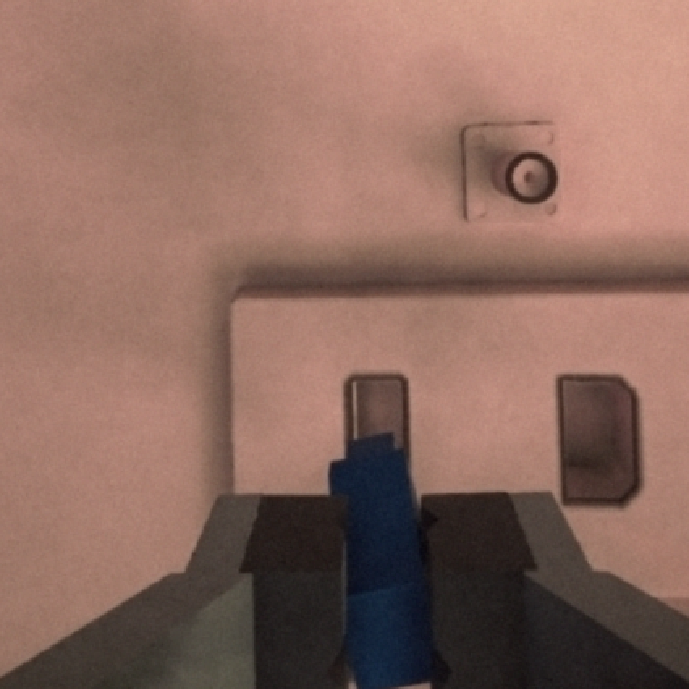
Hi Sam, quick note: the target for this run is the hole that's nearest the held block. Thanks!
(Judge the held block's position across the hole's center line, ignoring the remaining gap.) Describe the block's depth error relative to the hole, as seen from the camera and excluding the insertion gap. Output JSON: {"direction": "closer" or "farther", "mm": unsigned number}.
{"direction": "closer", "mm": 3.3}

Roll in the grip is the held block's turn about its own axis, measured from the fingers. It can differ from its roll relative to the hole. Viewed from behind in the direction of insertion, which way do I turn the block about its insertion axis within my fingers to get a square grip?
Clockwise

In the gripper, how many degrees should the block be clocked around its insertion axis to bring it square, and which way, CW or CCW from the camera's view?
13° CW

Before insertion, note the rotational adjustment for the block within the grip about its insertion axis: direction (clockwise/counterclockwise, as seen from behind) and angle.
Clockwise, 13°

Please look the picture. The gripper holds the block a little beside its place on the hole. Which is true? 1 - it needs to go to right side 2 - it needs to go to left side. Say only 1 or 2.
2

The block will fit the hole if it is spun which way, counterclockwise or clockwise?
clockwise

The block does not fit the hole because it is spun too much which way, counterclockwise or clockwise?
counterclockwise

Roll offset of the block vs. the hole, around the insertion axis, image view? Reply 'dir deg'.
ccw 13
